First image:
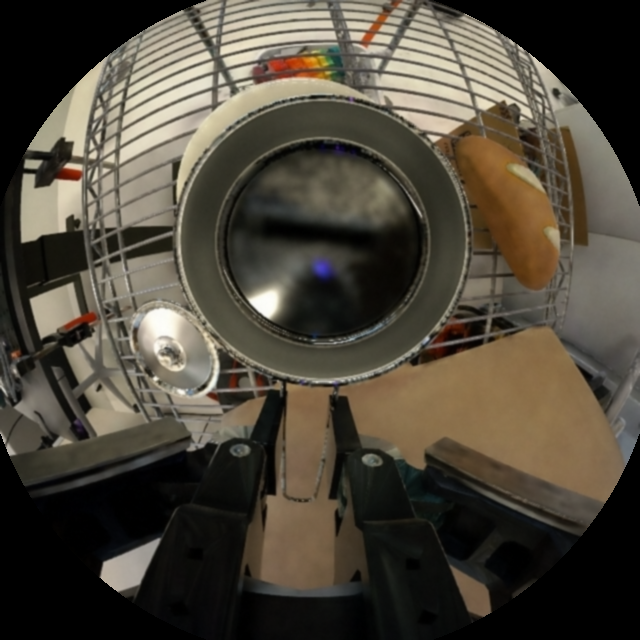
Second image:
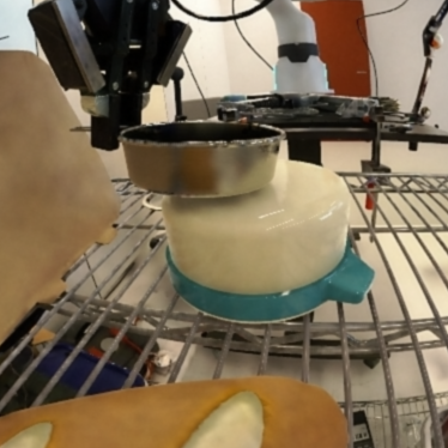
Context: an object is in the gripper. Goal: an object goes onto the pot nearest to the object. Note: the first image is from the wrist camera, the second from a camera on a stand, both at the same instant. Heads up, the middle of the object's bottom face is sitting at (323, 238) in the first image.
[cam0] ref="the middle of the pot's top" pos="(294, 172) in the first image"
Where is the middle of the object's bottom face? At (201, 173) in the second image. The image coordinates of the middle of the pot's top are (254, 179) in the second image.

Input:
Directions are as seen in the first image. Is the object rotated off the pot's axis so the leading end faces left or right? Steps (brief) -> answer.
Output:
Leading end at (323, 238)
20 mm back along its center line: (324, 231)
If it were straight, that would be at (327, 238)
The difference has a component of 2.9 px left
At about 3.18 px/mm, that's 2.9 / 3.18 = 0.9 mm
Its rear end leans asin(0.9 / 20) = 3° that way, so its leading end points right
Final answer: right
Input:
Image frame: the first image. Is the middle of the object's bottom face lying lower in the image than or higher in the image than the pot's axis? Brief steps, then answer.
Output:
Leading end at (323, 238), pot at (294, 172)
Gap along the axis ≈ 7.4 mm
Pushed straight on, it lands at (322, 238)
Its miss has a component of 67.2 px down in the image
Scale that way ≈ 2.24 px/mm
Offset = 67.2 / 2.24 = 30.0 mm
Final answer: lower
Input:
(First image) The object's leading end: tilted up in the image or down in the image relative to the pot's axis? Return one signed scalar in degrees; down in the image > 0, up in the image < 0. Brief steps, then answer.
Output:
Leading end at (323, 238)
20 mm back along its center line: (324, 231)
If it were straight, that would be at (327, 238)
The difference has a component of 6.7 px up in the image
At about 3.12 px/mm, that's 6.7 / 3.12 = 2.1 mm
Its rear end leans asin(2.1 / 20) = 6° that way, so its leading end points down in the image
Final answer: 6
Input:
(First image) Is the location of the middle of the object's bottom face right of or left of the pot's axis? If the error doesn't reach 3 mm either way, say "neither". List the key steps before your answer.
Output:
Leading end at (323, 238), pot at (294, 172)
Gap along the axis ≈ 7.4 mm
Pushed straight on, it lands at (322, 238)
Its miss has a component of 28.0 px right
Scale that way ≈ 2.36 px/mm
Offset = 28.0 / 2.36 = 11.9 mm
Final answer: right
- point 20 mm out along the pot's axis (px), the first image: (291, 156)
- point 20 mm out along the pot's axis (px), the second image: (252, 148)
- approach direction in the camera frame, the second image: [0.12, 0.92, 0.39]
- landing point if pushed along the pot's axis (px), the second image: (203, 185)
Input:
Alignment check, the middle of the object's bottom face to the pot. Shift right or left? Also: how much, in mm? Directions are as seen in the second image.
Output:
right, 32.2 mm
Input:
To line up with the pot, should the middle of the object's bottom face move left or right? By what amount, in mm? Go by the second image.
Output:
right, 32.2 mm
